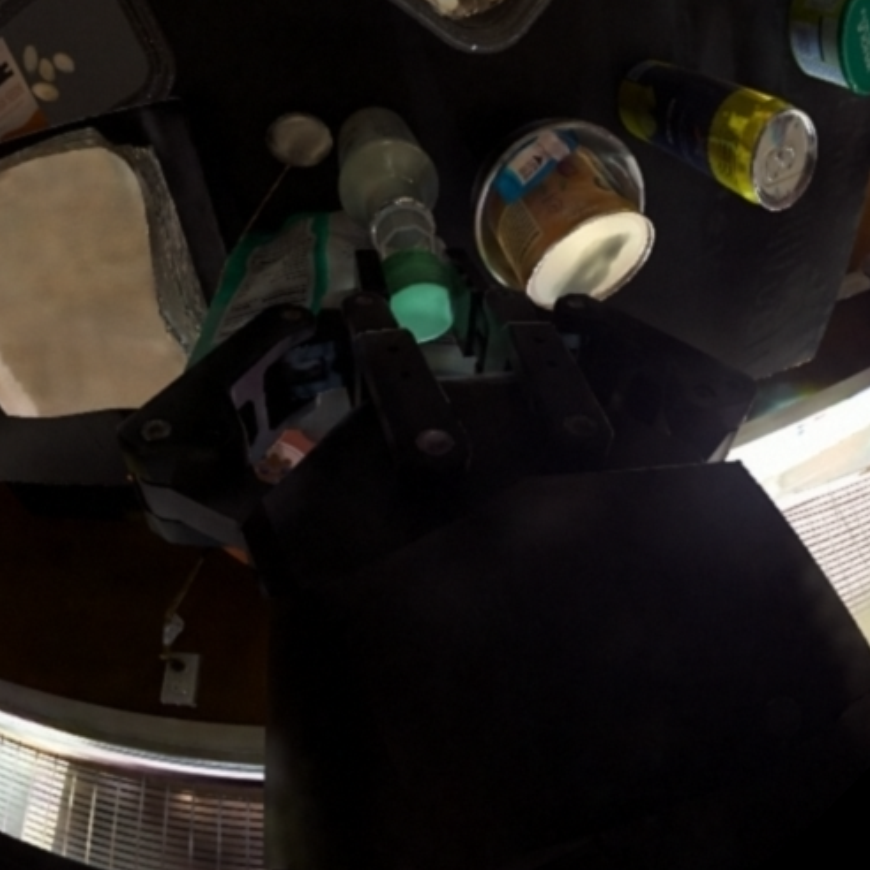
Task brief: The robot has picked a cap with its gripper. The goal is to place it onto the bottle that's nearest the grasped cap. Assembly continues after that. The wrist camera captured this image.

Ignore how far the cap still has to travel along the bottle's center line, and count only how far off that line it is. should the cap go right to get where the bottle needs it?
yes
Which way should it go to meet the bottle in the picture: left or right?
Right
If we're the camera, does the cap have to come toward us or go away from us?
toward us
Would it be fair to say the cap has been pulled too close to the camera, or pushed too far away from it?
pushed
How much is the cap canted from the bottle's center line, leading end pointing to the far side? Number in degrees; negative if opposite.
-4.8
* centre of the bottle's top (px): (408, 250)
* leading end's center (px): (410, 279)
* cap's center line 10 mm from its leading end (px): (414, 296)
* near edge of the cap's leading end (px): (401, 249)
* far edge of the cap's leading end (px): (417, 306)
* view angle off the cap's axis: 35.9°
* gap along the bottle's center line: 14.8 mm
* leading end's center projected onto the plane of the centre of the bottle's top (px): (404, 258)
